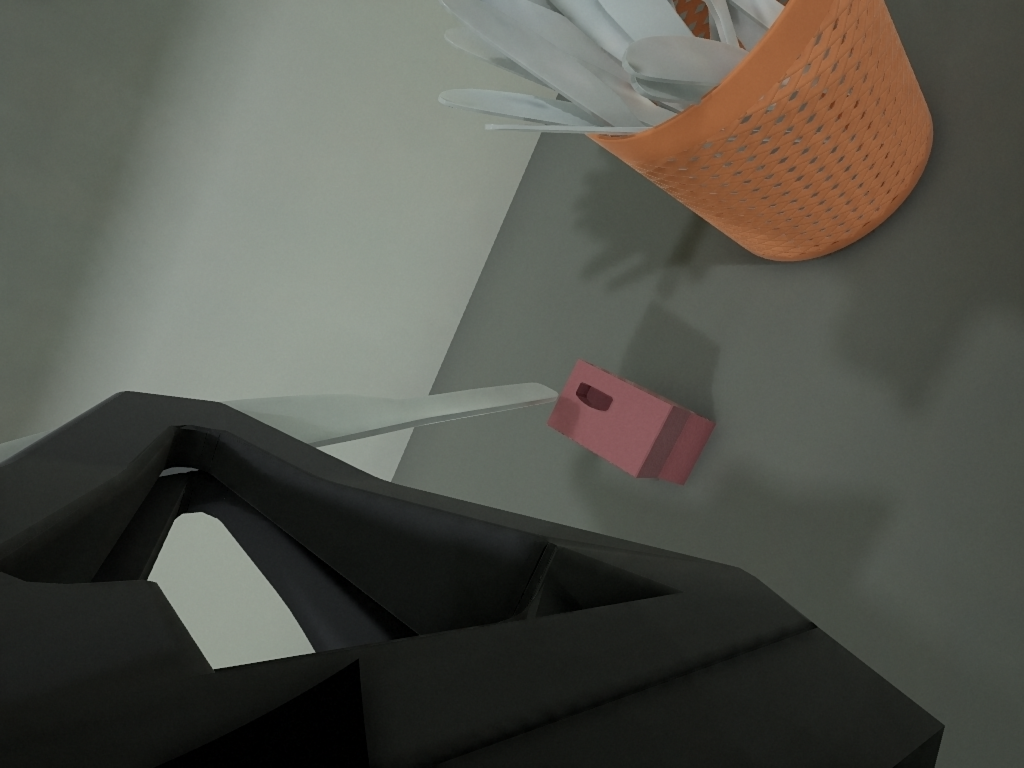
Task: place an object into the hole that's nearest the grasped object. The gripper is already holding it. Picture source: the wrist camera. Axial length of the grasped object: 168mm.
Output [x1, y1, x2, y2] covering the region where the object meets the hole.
[460, 310, 660, 510]
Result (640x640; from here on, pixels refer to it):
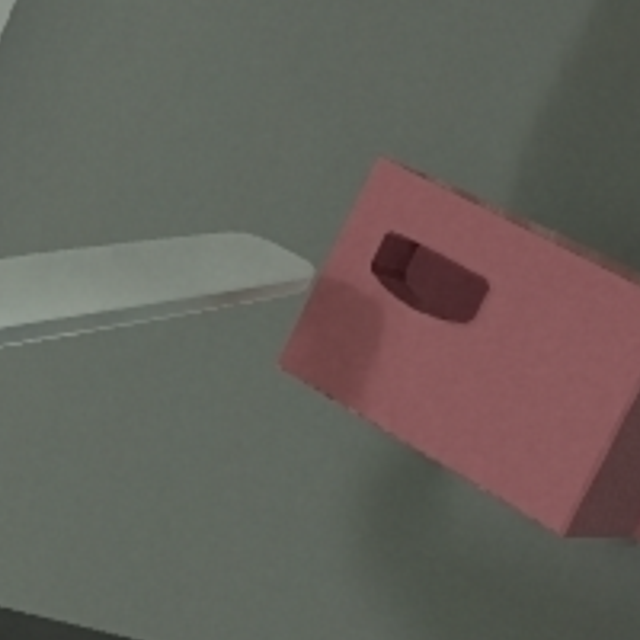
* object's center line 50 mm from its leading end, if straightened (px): (27, 187)
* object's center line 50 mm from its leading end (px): (87, 287)
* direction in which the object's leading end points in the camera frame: [0.40, -0.04, 0.91]
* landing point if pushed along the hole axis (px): (389, 288)
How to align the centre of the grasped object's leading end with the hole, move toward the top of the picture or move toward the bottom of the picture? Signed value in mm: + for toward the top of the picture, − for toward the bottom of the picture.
2.2
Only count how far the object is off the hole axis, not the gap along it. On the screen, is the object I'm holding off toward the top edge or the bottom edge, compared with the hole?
bottom
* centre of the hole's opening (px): (426, 281)
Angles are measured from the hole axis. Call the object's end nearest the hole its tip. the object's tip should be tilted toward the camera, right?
yes
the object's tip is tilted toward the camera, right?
no
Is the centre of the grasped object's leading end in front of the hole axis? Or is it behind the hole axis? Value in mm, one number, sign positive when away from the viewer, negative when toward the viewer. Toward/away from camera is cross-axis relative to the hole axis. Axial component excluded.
4.6
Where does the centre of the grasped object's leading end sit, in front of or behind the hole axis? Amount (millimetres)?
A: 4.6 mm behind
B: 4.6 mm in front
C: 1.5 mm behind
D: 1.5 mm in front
A
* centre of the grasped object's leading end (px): (282, 258)
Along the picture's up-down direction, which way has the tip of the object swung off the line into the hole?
Upward
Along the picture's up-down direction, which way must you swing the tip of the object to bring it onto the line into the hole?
Downward
